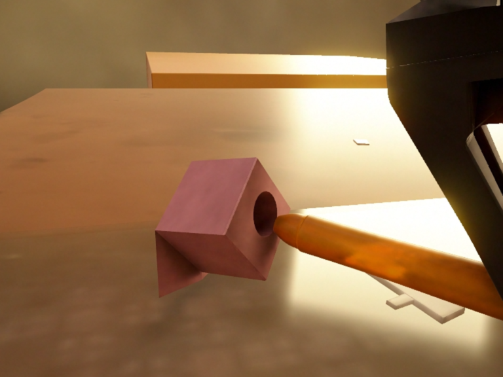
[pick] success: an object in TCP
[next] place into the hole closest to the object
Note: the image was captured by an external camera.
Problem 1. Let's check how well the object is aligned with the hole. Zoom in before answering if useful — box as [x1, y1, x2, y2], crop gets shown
[230, 160, 440, 370]
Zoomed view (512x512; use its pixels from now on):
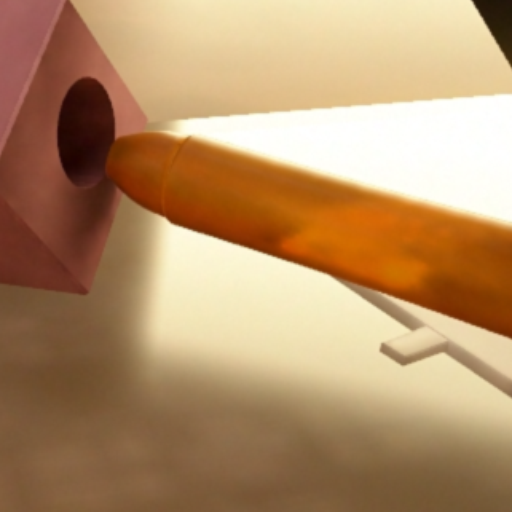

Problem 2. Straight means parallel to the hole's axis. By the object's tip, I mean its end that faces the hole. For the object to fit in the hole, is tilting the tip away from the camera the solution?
Yes

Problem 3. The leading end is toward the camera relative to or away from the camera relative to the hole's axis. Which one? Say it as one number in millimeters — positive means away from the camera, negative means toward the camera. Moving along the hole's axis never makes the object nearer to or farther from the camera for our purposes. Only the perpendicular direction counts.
6

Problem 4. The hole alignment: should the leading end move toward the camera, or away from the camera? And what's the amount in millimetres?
6 mm toward

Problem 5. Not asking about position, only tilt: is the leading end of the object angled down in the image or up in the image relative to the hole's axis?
up

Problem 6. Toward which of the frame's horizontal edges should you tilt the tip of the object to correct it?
Toward the bottom edge

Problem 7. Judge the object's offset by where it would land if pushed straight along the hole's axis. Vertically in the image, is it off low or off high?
Low
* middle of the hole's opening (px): [87, 132]
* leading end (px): [115, 157]
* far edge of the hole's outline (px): [115, 134]
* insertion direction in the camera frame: [-0.84, 0.01, 0.55]
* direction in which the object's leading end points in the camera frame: [-0.85, -0.23, 0.47]
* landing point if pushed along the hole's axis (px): [106, 156]
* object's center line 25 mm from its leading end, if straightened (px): [273, 164]
